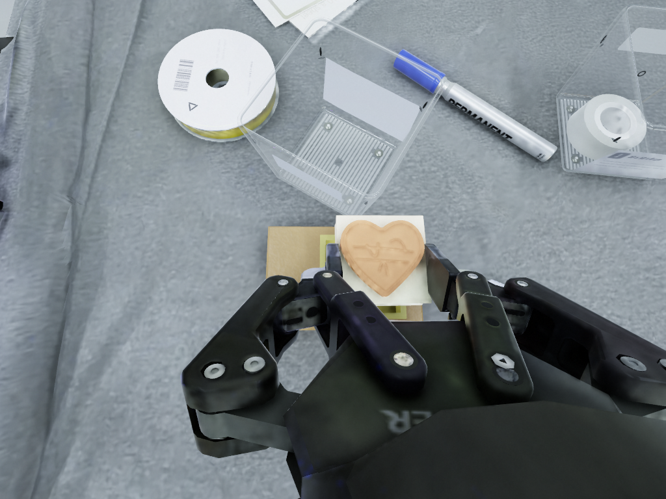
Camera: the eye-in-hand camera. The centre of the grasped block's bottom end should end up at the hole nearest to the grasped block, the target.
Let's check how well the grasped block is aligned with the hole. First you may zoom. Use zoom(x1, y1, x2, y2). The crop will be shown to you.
zoom(300, 200, 450, 350)
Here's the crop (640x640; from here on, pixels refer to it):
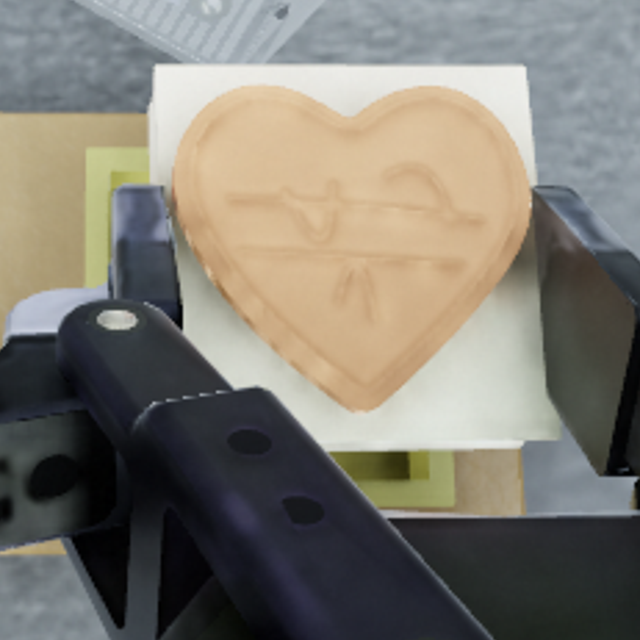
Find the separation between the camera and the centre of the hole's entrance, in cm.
20.8 cm
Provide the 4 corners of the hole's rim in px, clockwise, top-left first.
(109, 170), (413, 171), (429, 480), (108, 481)
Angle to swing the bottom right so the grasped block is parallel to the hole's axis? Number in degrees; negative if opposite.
1
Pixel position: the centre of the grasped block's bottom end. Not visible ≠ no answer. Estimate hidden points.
(327, 273)
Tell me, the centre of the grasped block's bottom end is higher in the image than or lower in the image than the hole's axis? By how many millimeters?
higher, 3 mm
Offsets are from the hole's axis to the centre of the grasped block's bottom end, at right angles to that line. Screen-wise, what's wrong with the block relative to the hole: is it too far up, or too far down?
It's too far up on the screen.
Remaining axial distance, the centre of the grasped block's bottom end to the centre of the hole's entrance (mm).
Unclear when looking along the axis: about 22 to 44 mm. A side view would settle it.
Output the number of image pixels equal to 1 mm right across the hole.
6.0
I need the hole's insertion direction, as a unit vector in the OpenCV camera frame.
[-0.03, 0.22, 0.98]
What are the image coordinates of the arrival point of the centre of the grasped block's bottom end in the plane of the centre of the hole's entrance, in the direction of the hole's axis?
(299, 301)
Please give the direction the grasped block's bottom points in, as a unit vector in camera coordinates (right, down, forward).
[-0.04, 0.26, 0.97]
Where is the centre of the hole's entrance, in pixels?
(265, 321)
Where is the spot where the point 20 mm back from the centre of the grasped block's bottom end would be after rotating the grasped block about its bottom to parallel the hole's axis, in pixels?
(353, 246)
